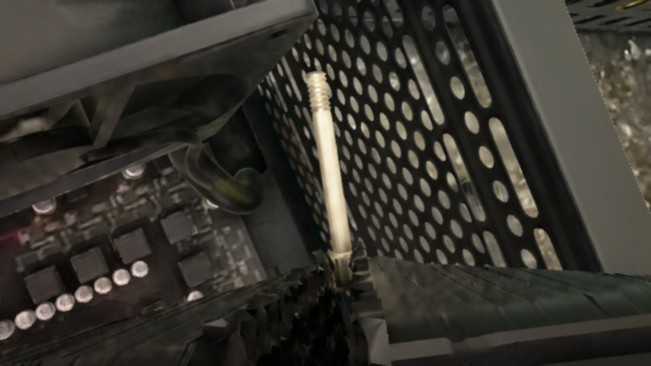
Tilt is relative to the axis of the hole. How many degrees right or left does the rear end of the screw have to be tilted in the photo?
14° right.

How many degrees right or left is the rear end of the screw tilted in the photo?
14° left.

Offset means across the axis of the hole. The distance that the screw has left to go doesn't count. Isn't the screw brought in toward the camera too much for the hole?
Yes

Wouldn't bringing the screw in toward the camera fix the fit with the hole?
No

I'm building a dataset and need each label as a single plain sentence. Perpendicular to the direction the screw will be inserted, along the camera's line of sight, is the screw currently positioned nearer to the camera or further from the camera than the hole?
It is positioned nearer to the camera.

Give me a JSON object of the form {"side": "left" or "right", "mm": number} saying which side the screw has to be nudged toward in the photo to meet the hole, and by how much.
{"side": "left", "mm": 3.2}
